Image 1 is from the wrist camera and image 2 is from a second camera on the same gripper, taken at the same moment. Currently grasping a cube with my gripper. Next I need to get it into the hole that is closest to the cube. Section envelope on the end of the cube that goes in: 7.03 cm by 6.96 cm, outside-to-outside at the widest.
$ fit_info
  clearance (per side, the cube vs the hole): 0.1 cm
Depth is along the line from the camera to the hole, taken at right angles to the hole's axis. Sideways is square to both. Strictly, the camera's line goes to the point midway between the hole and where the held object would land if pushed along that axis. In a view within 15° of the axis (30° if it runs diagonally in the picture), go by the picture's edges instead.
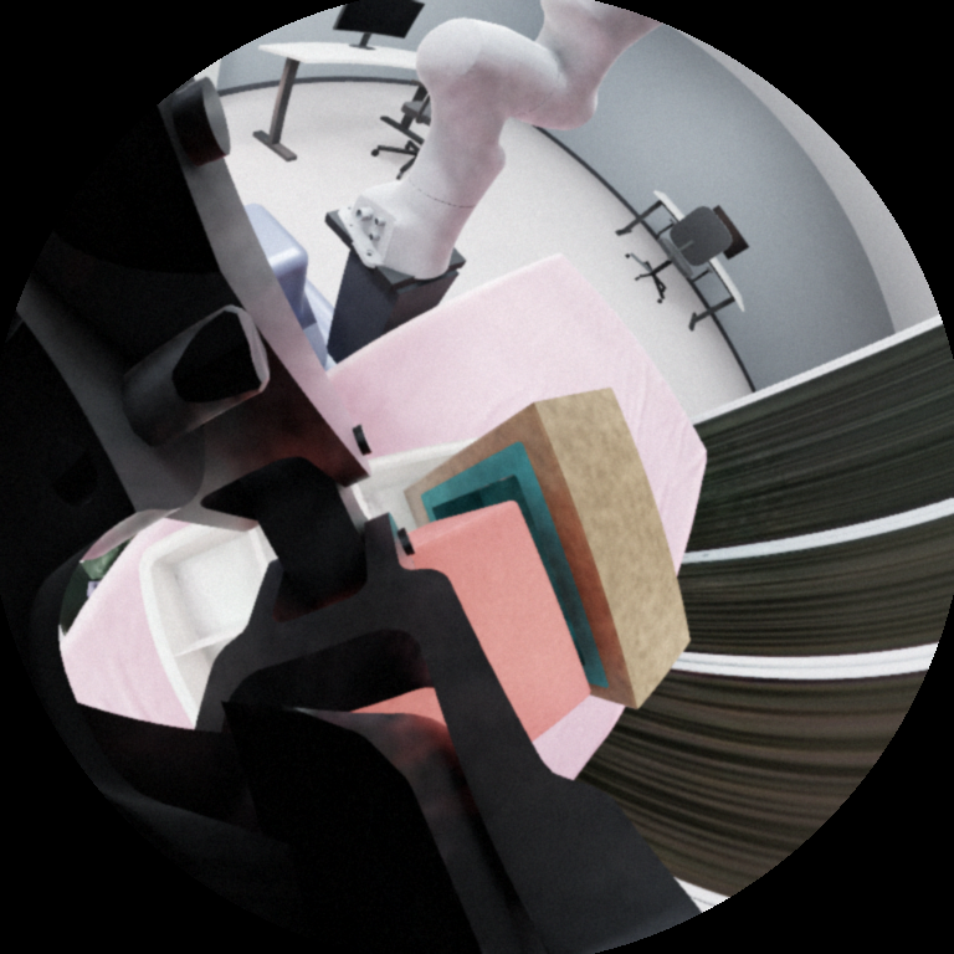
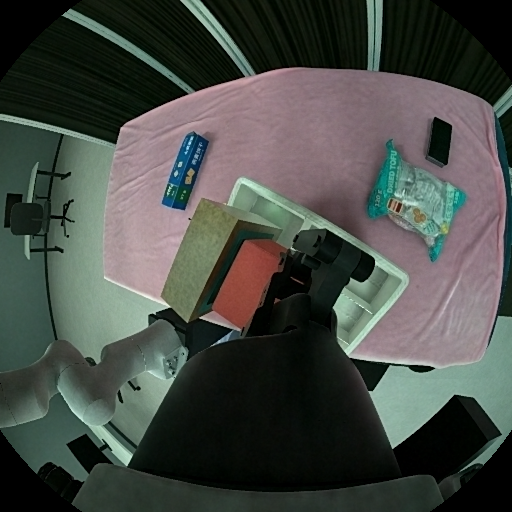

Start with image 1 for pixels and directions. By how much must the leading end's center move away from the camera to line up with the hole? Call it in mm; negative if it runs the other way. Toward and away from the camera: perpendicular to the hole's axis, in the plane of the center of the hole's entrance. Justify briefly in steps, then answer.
Image 1: leading end at (503, 596), hole at (496, 577)
Image 2: leading end at (242, 270), hole at (240, 270)
Let g be the gap along the axis, d the offset away from image 1's camera, and s the offset downward in image 1
s ≈ 7.9 mm
In image 1 it looks 1.2 mm out along the axis: 0.89 g + 0.46 d - 0.01 s = 1.2
In image 2 it looks -1.3 mm across the axis (down is positive): -0.63 d - 0.78 s = -1.3
Solving: g = 5.4 mm, d = -7.7 mm
So: 7.7

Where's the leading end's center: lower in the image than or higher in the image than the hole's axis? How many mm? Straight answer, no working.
7.9 mm lower

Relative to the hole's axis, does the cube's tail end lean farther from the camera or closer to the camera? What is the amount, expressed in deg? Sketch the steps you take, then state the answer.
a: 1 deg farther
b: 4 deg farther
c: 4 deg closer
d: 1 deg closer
Leading end at (503, 596)
10 mm back along its center line: (481, 608)
If it were straight, that would be at (481, 608)
The difference has a component of 0.8 px farther from the camera
At about 1.07 px/mm, that's 0.8 / 1.07 = 0.7 mm
Its tail end leans asin(0.7 / 10) = 4° that way, so its leading end points closer to the camera
So: b
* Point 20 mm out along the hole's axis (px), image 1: (454, 599)
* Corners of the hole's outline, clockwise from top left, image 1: (431, 507), (515, 473), (586, 666), (483, 635)
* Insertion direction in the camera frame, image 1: [0.80, -0.29, 0.52]
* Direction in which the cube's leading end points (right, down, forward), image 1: [0.82, -0.33, 0.47]
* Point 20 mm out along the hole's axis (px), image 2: (255, 281)
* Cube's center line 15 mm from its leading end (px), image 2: (255, 278)
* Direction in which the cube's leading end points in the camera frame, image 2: [-0.83, -0.50, 0.25]
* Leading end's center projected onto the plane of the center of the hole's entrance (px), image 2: (237, 266)
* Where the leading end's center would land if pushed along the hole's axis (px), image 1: (514, 589)
